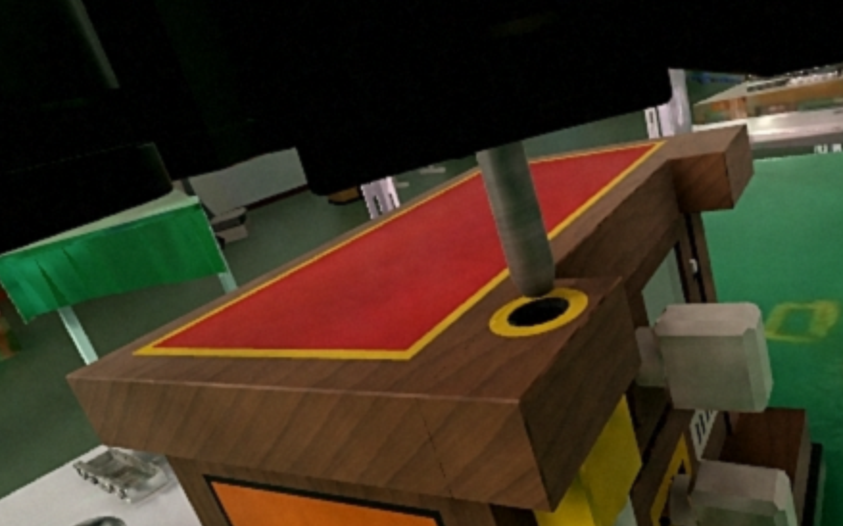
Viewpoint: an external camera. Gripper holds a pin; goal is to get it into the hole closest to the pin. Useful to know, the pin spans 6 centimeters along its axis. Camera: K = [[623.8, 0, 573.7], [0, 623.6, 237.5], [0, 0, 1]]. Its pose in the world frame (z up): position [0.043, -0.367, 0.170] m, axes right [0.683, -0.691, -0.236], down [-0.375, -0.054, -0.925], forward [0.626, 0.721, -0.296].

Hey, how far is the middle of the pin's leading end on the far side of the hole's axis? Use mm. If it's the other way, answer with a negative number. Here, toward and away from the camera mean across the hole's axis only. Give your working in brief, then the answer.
Leading end at (538, 293), hole at (538, 311)
Gap along the axis ≈ 1.1 mm
Pushed straight in, it lands at (541, 300)
Its miss has a component of 9.2 px away from the camera
Scale that way ≈ 2.93 px/mm
Offset = 9.2 / 2.93 = 3.1 mm
Answer: 3.1
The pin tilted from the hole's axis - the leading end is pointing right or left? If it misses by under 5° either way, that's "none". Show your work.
Leading end at (538, 293)
20 mm back along its center line: (499, 146)
If it were straight, that would be at (497, 146)
The difference has a component of 1.4 px right
At about 8.14 px/mm, that's 1.4 / 8.14 = 0.2 mm
Its upper end leans asin(0.2 / 20) = 1° that way, so its leading end points left
Answer: none
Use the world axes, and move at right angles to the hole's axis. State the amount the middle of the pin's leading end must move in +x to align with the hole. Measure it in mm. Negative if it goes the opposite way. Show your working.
Move right ≈ -0.7 mm, along [0.81, -0.59, 0.00]
Move away from the camera ≈ -3.1 mm, along [0.59, 0.81, 0.00]
x: -0.7 × 0.81 + -3.1 × 0.59 = -2.4 mm
Answer: -2.4
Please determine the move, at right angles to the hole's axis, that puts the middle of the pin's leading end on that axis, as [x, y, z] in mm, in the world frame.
[-2.4, -2.1, 0.0]
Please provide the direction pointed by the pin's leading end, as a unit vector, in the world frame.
[-0.02, -0.01, -1.00]
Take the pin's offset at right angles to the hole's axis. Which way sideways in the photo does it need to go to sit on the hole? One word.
left
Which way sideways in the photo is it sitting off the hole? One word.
right
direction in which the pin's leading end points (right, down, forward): [0.23, 0.93, 0.28]
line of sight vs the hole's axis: 67°
